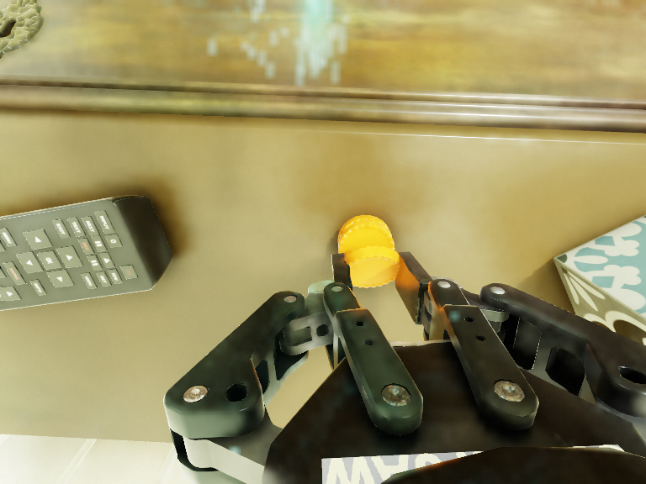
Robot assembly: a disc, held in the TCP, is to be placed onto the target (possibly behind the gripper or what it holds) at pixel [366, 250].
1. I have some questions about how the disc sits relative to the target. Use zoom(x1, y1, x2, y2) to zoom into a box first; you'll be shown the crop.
zoom(280, 190, 410, 320)
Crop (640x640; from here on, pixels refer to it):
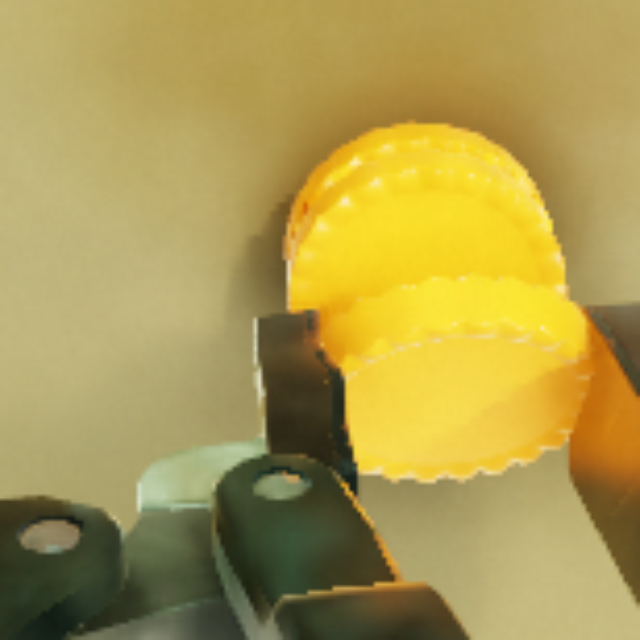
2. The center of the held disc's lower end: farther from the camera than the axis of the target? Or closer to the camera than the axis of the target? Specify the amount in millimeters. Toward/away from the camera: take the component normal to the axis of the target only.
3.2 mm farther
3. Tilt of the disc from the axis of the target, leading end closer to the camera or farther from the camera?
Closer
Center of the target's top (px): (427,298)
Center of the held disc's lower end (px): (445,358)
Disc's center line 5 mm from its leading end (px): (451,397)
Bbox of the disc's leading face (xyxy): [301, 272, 591, 433]
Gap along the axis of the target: 9.5 mm
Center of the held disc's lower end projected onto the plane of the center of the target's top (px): (436,321)
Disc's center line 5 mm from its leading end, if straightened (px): (450,380)
